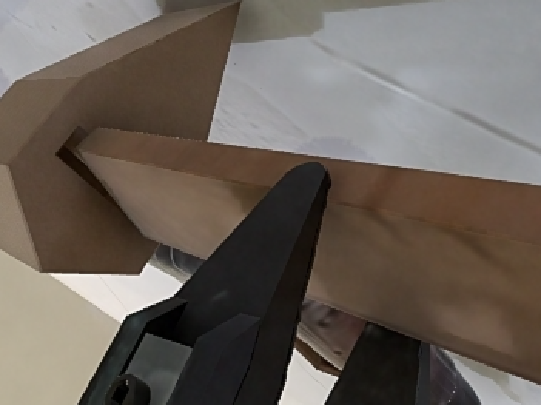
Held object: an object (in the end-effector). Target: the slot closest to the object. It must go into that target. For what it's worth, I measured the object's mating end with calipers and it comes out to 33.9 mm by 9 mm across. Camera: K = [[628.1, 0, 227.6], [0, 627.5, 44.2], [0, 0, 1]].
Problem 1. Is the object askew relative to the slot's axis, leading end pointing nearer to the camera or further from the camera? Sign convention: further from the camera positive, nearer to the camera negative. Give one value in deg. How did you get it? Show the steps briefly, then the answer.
If it were straight, the object would be seen about 29° from end-on
It's seen about 30° from end-on
Its tail end leans 30 - 29 = 1° further from the camera, so its leading end points nearer to the camera
Answer: -1

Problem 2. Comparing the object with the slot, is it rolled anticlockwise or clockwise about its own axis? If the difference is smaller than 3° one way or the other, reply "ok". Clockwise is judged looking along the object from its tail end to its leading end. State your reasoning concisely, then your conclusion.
Across its leading end, its midline runs from (108, 194) to (131, 170)
Matched to the slot, that would run from (110, 195) to (129, 169)
So it's rolled about 9° clockwise
Answer: clockwise

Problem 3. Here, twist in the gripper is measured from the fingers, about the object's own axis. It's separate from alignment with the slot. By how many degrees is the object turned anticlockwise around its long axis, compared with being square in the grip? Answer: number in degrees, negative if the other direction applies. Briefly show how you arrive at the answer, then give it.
Across its leading end, its midline runs from (108, 194) to (131, 170)
Square in the fingers, that would run from (110, 195) to (129, 169)
So it's rolled about 9° clockwise
Answer: -9

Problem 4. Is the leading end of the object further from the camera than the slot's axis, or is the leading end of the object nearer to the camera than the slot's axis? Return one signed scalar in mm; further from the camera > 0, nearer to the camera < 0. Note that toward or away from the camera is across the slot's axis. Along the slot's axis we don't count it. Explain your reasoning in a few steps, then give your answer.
Leading end at (119, 182), slot at (110, 178)
Gap along the axis ≈ 2.8 mm
Pushed straight in, it lands at (115, 181)
Its miss has a component of 4.9 px further from the camera
Scale that way ≈ 3.16 px/mm
Offset = 4.9 / 3.16 = 1.6 mm
Answer: 1.6

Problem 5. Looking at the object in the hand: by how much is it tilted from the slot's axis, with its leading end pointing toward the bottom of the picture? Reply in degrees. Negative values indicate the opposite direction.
-1

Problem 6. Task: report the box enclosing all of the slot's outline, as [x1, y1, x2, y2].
[54, 124, 161, 229]

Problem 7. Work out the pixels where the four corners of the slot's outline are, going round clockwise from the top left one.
(78, 124), (161, 200), (141, 229), (54, 154)

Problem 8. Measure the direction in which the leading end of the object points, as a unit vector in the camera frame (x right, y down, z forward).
[-0.63, 0.04, 0.78]

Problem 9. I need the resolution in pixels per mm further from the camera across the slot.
3.2

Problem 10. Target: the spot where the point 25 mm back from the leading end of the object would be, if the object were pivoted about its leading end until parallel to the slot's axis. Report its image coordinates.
(168, 193)
